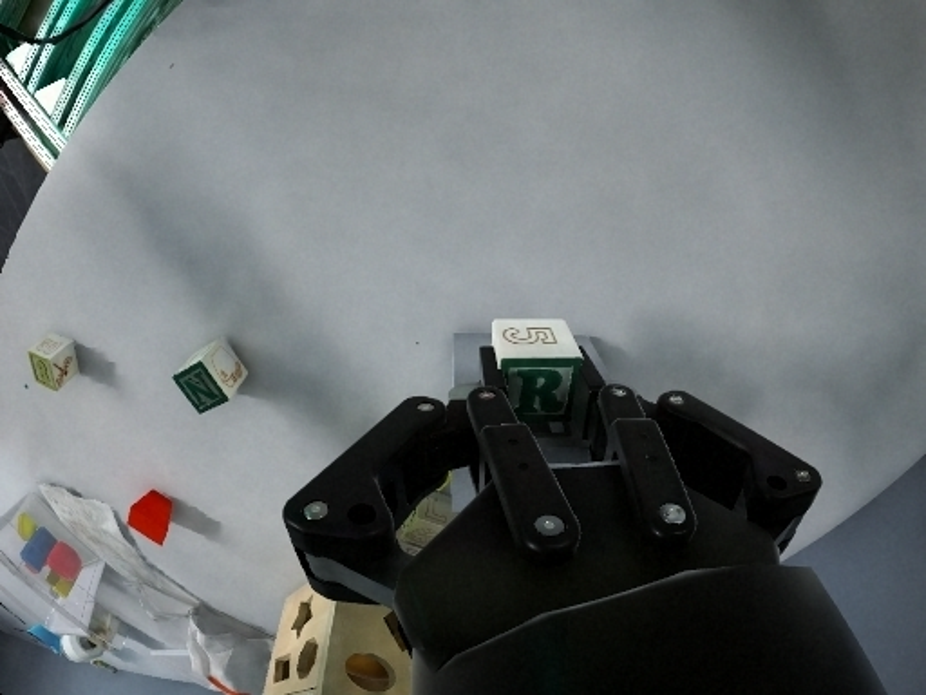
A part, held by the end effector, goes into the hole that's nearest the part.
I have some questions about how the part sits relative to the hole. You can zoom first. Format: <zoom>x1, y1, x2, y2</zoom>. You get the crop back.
<zoom>440, 270, 630, 460</zoom>
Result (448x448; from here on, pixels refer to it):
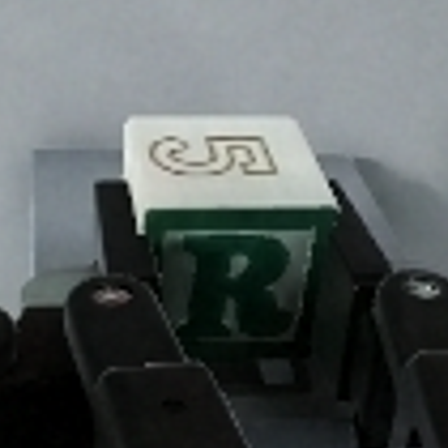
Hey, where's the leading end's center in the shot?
[210, 308]
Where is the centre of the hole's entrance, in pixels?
[192, 328]
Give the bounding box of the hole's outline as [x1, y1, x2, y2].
[99, 278, 295, 384]
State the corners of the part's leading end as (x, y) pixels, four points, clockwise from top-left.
[118, 261], [277, 258], [312, 360], [131, 366]
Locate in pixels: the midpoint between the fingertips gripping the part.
[212, 234]
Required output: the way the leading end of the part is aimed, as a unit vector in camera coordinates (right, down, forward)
[0.00, 0.87, 0.50]
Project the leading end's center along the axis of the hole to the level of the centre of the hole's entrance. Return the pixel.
[208, 324]
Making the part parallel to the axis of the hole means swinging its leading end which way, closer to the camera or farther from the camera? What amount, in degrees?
2° closer
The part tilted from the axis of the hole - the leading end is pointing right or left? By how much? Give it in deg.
1° right
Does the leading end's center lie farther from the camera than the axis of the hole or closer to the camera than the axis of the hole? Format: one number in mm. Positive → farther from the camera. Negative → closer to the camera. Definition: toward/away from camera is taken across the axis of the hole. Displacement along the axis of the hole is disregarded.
2
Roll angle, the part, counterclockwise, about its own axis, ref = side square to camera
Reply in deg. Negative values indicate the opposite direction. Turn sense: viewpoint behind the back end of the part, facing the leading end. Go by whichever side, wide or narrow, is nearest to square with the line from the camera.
12
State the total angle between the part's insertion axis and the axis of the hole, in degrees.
2
